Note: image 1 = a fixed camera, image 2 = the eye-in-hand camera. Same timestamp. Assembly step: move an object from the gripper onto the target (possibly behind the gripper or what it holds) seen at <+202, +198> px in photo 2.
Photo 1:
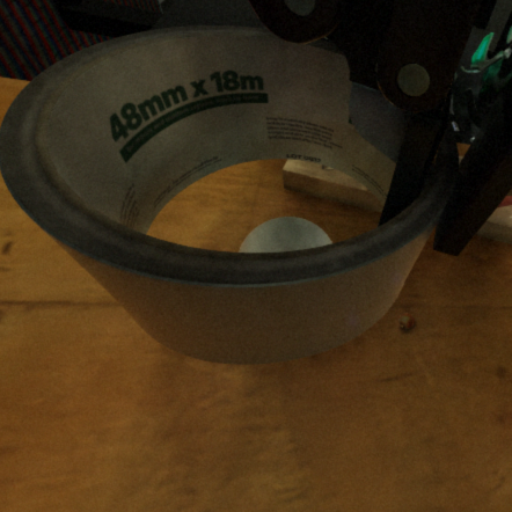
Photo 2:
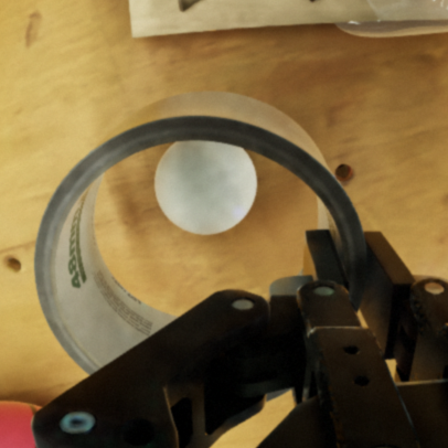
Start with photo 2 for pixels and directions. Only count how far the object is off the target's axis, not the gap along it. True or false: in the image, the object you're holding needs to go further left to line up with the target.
True
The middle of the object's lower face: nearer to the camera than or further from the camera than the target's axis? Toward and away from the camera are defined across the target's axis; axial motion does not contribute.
further
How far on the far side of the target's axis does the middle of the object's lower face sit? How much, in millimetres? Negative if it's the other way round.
+4.4
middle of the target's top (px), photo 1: (287, 236)
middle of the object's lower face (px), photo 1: (282, 231)
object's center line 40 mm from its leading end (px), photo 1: (276, 138)
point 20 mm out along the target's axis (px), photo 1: (285, 201)
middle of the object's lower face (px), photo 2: (203, 219)
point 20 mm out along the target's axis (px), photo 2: (198, 217)
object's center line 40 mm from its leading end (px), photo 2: (195, 268)
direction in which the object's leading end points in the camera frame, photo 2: [0.01, -0.29, 0.96]
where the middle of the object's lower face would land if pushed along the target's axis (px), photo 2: (205, 210)
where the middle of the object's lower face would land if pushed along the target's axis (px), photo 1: (284, 246)
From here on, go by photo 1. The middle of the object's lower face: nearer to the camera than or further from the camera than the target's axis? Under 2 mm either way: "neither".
nearer
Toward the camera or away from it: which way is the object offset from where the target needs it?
Toward
